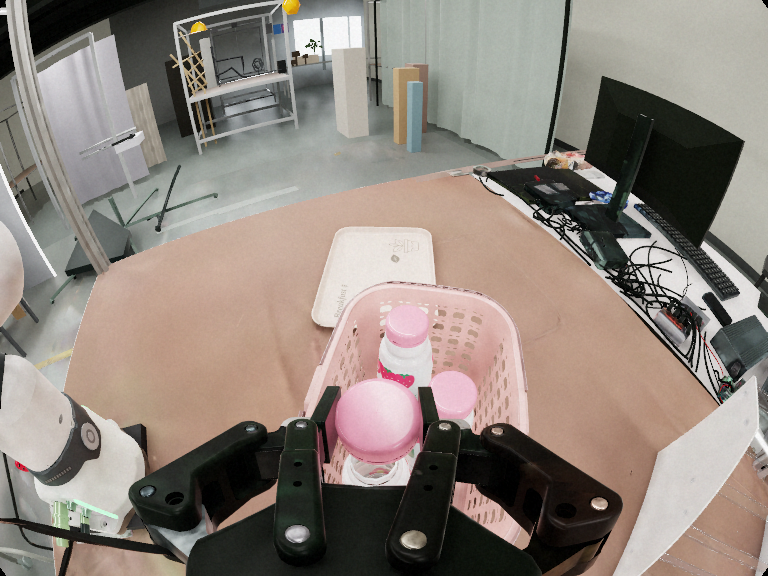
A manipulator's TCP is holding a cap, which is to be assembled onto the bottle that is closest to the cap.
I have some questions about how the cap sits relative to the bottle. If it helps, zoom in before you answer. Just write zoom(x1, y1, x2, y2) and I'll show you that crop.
zoom(320, 370, 500, 550)
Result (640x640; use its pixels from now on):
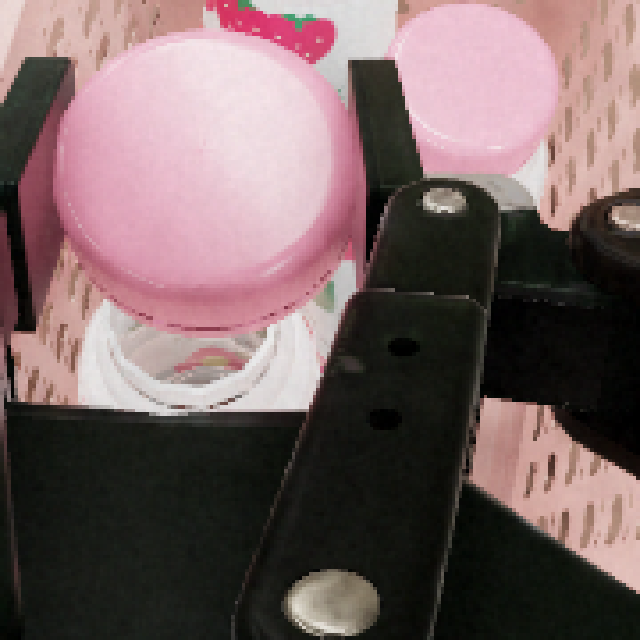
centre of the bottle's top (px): [189, 311]
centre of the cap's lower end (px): [210, 202]
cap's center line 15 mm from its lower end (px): [204, 156]
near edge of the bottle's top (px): [199, 393]
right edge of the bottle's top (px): [277, 300]
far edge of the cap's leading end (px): [194, 79]
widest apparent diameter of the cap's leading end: 290 px
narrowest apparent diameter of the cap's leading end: 258 px
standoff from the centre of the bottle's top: 72.4 mm
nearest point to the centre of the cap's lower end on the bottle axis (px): [165, 162]
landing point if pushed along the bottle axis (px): [222, 340]
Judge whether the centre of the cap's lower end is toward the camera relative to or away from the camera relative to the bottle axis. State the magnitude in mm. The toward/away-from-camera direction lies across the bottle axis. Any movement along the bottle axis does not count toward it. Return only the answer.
toward, 6.9 mm
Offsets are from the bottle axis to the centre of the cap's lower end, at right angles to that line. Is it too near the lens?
Yes
